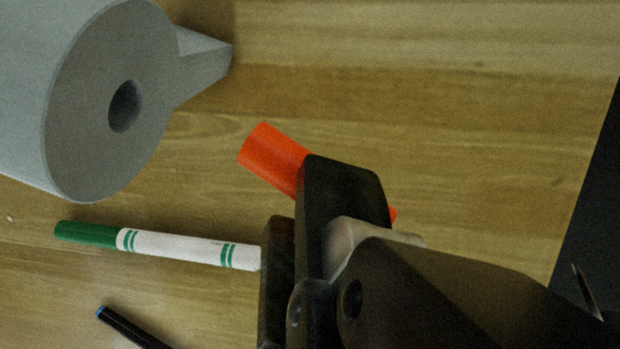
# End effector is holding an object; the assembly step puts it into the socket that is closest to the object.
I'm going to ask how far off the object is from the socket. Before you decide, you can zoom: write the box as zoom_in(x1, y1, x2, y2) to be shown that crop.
zoom_in(60, 0, 390, 330)
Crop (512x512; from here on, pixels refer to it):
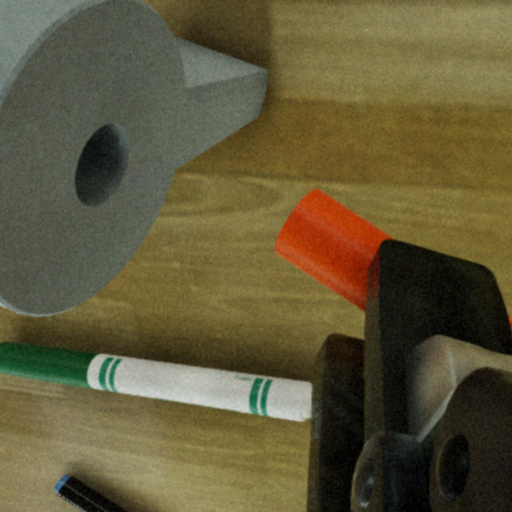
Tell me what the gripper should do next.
Swing the object's tail end 13° up in the image, pivoting on its leading end. Move the object 3.3 mm down in the image and 2.5 mm farther from the camera. Then push it straight in.
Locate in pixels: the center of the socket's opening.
[103, 165]
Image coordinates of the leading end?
[296, 220]
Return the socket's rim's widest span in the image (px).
87 px
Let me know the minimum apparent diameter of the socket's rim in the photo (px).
48 px
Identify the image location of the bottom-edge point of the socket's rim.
[88, 206]
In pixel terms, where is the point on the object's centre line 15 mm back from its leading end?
[362, 264]
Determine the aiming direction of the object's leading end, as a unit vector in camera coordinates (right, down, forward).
[-0.83, -0.55, 0.05]
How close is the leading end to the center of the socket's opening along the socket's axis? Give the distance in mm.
40.2 mm
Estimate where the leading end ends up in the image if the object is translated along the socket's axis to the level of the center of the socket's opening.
[102, 147]
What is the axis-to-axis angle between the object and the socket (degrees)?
13°
